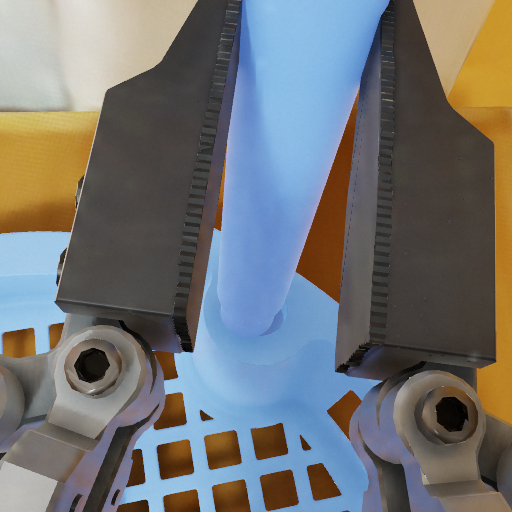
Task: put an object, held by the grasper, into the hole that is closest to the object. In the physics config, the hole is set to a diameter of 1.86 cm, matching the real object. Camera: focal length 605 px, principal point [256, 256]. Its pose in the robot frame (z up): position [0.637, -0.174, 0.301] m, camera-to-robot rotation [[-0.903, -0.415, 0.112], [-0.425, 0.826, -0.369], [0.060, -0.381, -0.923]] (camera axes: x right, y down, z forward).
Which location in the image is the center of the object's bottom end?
[247, 313]
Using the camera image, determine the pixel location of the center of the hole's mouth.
[260, 308]
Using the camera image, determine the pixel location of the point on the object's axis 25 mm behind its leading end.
[253, 284]
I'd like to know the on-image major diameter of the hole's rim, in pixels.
55
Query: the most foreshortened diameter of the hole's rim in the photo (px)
52
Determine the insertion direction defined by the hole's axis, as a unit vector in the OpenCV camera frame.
[-0.06, 0.38, 0.92]
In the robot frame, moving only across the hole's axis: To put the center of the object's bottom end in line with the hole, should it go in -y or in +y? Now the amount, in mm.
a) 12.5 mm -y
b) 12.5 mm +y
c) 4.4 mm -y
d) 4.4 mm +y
c
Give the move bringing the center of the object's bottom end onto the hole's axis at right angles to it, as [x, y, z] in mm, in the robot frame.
[-3.1, -4.4, 0.0]
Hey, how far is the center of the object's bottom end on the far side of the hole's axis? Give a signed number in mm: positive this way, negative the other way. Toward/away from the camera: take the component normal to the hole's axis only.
-3.5
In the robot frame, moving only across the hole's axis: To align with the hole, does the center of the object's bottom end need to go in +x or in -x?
-x
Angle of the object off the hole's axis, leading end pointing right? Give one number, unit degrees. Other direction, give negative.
-1
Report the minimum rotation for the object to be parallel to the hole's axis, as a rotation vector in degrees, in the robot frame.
[-3, 0, 0]
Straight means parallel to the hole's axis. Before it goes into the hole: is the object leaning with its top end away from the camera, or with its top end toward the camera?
away
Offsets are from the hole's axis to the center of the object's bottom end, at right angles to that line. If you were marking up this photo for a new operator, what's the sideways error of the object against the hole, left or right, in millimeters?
Left, 4.1 mm
